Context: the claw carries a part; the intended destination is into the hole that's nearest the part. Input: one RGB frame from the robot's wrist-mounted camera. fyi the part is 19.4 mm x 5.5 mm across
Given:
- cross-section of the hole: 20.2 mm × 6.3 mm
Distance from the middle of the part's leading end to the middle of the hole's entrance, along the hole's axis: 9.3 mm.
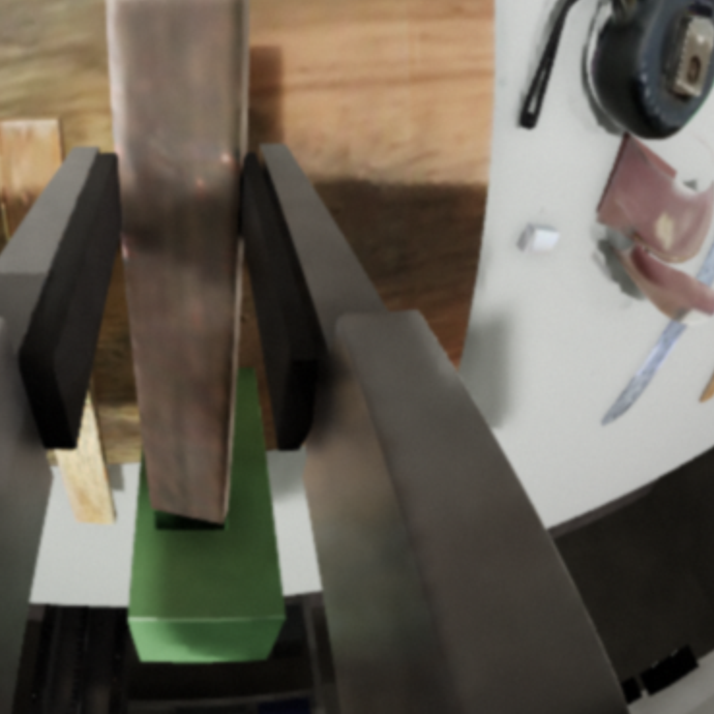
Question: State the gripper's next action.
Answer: Roll the part 15.1° counterclockwise, as seen from its back end. Move the part 1.7 mm away from the camera. Then push it straight in.

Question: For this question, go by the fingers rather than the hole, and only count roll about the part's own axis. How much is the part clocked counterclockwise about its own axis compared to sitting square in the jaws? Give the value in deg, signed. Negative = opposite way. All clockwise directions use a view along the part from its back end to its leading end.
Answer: -15.5

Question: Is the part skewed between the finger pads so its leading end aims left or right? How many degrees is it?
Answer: 0.1° right
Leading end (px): [189, 508]
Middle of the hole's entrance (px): [190, 520]
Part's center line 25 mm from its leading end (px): [187, 453]
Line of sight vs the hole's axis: 30.1°
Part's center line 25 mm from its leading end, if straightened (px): [189, 453]
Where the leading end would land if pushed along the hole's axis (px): [189, 525]
